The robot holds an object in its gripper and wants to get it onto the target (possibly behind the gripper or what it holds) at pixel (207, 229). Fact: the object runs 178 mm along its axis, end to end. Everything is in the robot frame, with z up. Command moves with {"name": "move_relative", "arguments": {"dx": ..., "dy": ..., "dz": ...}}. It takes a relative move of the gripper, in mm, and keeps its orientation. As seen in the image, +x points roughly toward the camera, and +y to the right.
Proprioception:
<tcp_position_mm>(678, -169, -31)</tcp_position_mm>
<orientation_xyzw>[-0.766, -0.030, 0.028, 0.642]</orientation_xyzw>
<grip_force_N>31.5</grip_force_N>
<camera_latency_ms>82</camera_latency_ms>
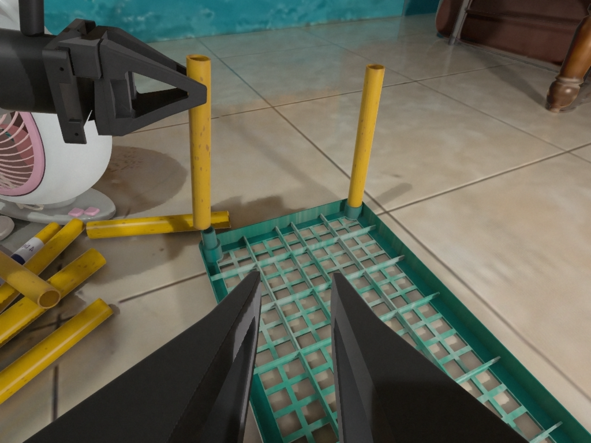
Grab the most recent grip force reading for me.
31.5 N
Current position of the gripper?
(678, -169, -31)
